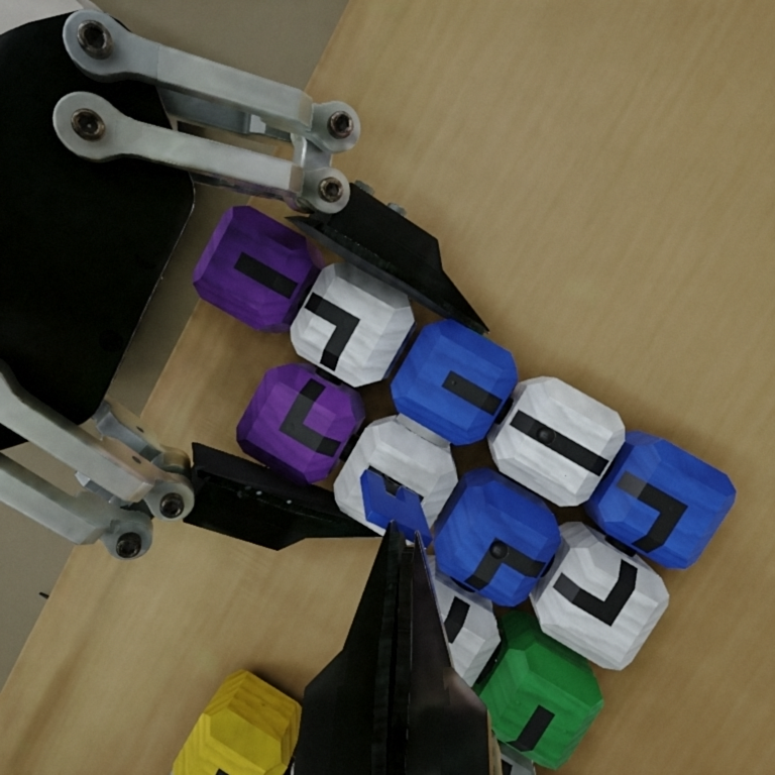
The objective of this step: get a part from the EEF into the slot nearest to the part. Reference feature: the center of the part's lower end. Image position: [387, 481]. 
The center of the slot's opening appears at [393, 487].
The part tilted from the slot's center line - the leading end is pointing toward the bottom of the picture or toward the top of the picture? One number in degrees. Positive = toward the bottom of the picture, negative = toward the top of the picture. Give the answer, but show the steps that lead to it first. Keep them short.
Leading end at [387, 481]
20 mm back along its center line: [398, 524]
If it were straight, that would be at [379, 501]
The difference has a component of 24.0 px toward the bottom of the picture
At about 4.48 px/mm, that's 24.0 / 4.48 = 5.4 mm
Its back end leans asin(5.4 / 20) = 16° that way, so its leading end points toward the top of the picture
=> -16
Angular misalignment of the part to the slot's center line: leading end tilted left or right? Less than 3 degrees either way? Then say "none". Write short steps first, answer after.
Leading end at [387, 481]
20 mm back along its center line: [398, 524]
If it were straight, that would be at [379, 501]
The difference has a component of 18.7 px right
At about 4.51 px/mm, that's 18.7 / 4.51 = 4.1 mm
Its back end leans asin(4.1 / 20) = 12° that way, so its leading end points left
=> Left
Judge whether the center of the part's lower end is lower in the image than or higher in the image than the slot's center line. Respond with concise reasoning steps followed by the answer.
Leading end at [387, 481], slot at [393, 487]
Gap along the axis ≈ 4.6 mm
Pushed straight in, it lands at [389, 477]
Its miss has a component of 9.3 px toward the top of the picture
Scale that way ≈ 3.73 px/mm
Offset = 9.3 / 3.73 = 2.5 mm
=> Higher
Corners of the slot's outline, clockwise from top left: [369, 465], [424, 497], [417, 509], [362, 477]
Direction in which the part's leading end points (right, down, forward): [-0.12, -0.31, 0.94]
